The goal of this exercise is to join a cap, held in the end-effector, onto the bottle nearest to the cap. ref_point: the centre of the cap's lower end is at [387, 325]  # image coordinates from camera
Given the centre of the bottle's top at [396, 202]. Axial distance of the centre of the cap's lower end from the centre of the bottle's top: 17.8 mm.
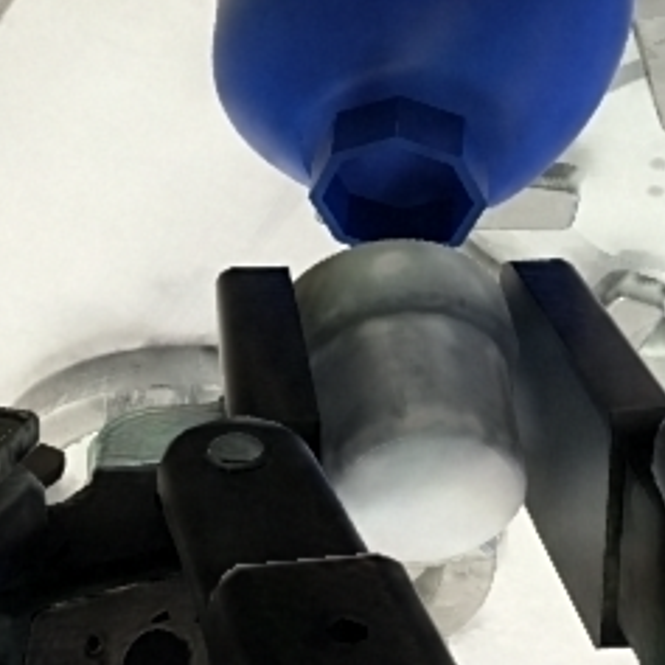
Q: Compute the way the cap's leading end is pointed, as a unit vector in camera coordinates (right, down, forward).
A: [-0.01, -0.59, 0.81]
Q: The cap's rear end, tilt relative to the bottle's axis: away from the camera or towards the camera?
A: towards
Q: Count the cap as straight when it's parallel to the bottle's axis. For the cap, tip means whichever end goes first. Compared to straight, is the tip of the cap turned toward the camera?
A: No
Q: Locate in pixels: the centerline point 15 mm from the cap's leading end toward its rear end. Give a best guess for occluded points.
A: [411, 431]
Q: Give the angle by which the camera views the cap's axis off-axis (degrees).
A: 44
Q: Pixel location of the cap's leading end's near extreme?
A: [391, 234]
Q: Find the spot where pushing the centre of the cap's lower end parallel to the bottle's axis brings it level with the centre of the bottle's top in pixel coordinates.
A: [397, 203]
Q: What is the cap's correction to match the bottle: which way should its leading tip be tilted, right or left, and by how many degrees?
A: Right, 12 degrees
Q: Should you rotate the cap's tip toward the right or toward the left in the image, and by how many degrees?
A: Toward the right, 12°
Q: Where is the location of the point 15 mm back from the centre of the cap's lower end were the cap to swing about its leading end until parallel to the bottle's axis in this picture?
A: [377, 443]
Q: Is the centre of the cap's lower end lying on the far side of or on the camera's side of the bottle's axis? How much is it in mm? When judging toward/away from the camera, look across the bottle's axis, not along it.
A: 0 mm
